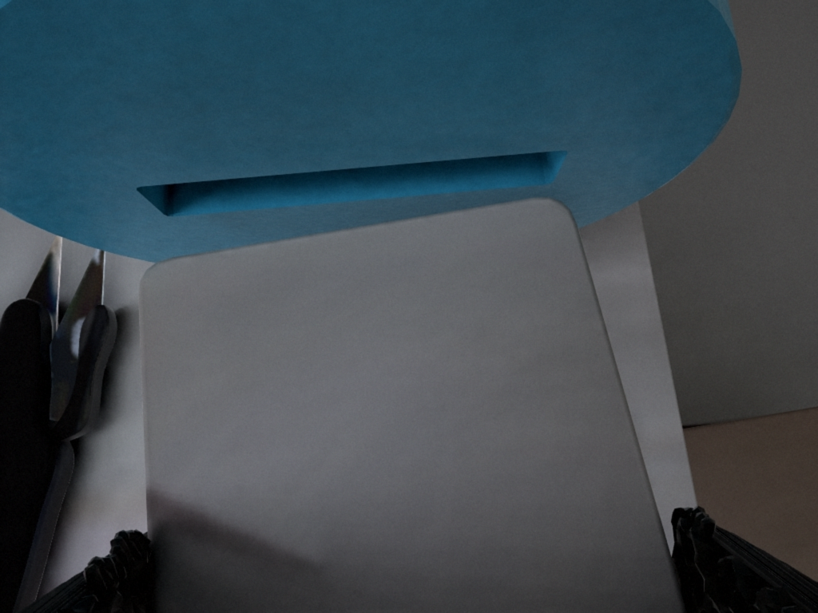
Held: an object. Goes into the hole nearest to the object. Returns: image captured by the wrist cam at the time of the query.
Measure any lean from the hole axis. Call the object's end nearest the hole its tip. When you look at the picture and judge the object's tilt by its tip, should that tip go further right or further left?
The tip should go further right.
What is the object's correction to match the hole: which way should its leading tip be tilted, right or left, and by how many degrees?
Right, 4.5 degrees
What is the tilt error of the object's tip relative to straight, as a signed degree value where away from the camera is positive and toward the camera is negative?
+7.7°
